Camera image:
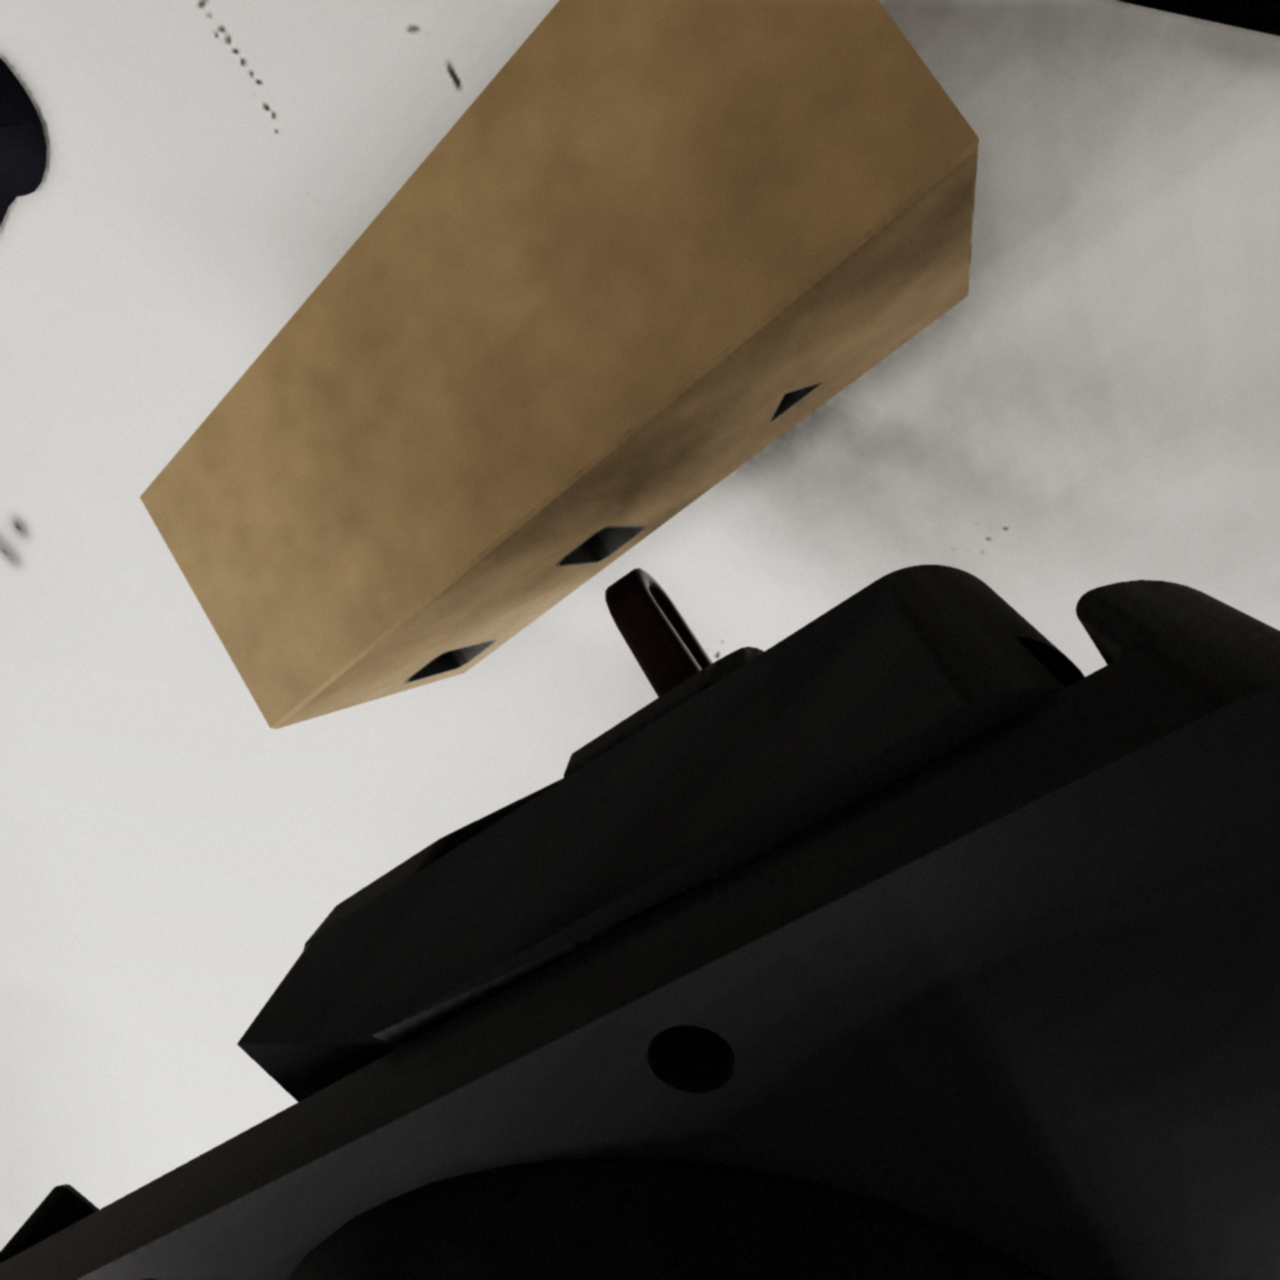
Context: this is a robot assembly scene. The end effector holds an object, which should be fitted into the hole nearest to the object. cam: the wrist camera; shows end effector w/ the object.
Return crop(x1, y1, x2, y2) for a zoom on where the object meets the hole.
crop(500, 480, 700, 680)
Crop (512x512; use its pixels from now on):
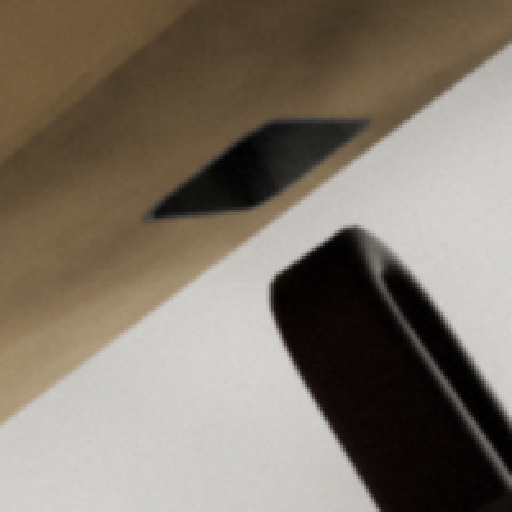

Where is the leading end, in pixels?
[314, 248]

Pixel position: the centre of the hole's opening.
[261, 168]

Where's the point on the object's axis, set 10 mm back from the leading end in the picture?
[388, 366]

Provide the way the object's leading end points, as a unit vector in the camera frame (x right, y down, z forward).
[-0.52, -0.84, 0.11]

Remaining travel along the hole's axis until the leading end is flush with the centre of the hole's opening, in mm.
7 mm

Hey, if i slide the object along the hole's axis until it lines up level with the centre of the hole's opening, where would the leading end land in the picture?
[266, 172]

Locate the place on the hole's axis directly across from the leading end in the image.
[310, 245]

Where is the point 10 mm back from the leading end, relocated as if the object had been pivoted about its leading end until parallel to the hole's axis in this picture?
[388, 365]

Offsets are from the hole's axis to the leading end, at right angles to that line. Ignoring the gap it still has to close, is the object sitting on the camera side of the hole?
No

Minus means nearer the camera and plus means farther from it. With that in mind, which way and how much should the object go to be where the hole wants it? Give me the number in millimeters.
-2 mm

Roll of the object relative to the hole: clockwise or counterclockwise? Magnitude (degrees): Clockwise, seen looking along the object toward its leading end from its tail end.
8° clockwise

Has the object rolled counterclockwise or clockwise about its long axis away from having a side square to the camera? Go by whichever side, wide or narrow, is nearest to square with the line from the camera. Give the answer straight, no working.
counterclockwise

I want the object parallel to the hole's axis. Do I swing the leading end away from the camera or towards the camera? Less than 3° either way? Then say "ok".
ok
